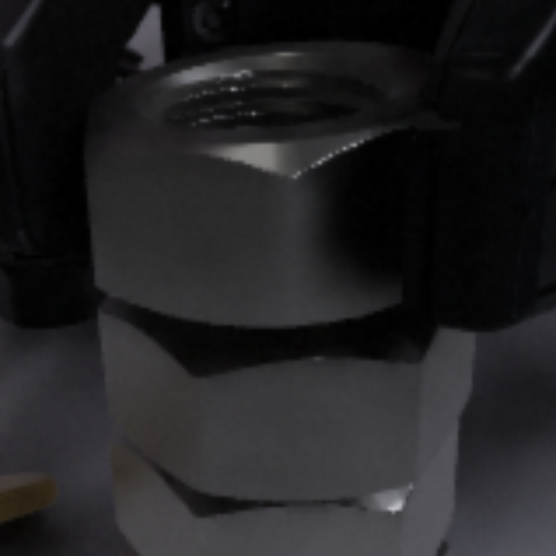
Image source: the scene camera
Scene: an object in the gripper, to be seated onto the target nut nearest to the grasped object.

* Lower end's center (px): (266, 252)
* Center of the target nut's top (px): (280, 277)
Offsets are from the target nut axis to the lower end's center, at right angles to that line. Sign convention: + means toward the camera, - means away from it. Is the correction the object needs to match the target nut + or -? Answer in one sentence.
The correction is -.
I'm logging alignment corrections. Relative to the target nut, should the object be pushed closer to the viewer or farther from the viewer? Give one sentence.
It should be pushed farther from the viewer.
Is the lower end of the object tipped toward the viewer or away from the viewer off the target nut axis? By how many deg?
0.5° away
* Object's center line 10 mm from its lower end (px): (266, 116)
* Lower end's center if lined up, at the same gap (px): (279, 244)
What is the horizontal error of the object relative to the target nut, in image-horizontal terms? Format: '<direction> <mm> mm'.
left 0.9 mm
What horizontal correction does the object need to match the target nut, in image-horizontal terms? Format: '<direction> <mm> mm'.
right 0.9 mm
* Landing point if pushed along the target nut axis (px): (267, 286)
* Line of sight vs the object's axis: 65.1°
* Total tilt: 1.2°
